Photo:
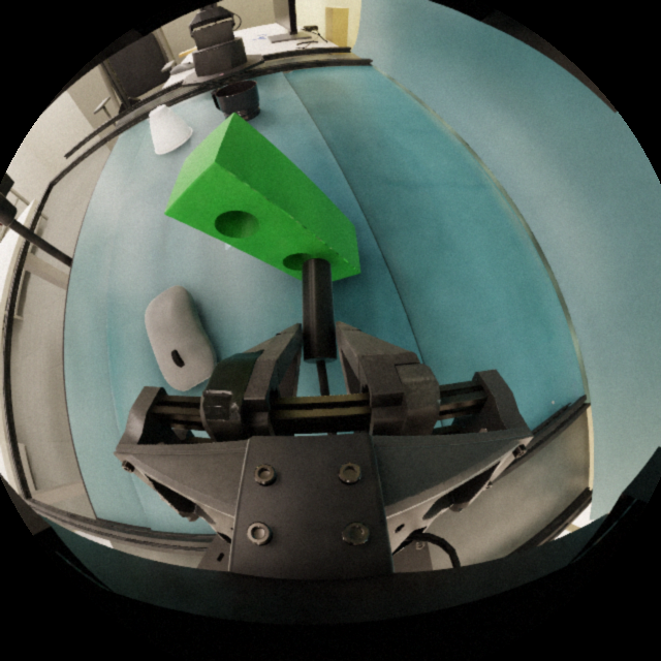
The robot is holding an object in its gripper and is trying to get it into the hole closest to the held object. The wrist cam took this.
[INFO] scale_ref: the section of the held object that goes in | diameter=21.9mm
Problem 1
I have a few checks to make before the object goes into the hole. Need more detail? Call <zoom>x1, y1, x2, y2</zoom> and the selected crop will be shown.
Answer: <zoom>250, 220, 410, 380</zoom>
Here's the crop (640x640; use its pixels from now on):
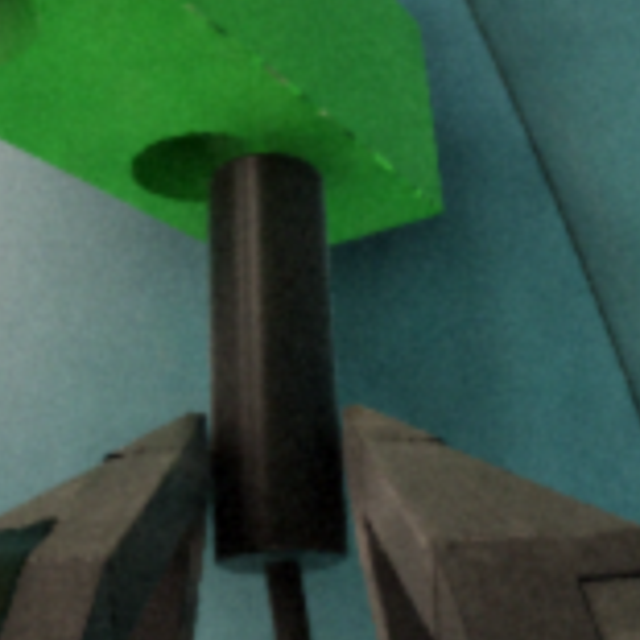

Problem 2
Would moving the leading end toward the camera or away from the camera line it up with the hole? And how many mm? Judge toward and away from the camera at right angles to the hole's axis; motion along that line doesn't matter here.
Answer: away, 1 mm

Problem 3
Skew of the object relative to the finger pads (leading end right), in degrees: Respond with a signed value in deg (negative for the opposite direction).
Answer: 0

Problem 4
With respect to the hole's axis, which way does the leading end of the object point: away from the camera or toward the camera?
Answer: away

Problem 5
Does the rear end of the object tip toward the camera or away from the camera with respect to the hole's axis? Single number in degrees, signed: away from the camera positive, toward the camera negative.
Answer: -5

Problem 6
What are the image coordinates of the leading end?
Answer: (265, 183)

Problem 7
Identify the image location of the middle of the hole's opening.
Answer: (203, 169)

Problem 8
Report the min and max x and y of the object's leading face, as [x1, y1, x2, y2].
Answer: [207, 150, 323, 212]

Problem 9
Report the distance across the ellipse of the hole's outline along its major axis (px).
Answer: 146 px

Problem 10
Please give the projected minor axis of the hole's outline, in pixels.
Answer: 69 px

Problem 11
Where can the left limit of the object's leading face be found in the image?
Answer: (207, 184)

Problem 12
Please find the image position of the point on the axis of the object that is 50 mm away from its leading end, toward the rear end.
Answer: (275, 434)

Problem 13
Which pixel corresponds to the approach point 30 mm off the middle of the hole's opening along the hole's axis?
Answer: (206, 316)

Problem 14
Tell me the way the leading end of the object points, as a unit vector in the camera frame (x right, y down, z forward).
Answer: [-0.06, -0.95, 0.31]

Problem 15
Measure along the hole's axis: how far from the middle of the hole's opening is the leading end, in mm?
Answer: 4 mm

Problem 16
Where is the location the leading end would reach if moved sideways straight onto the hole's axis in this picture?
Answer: (203, 187)
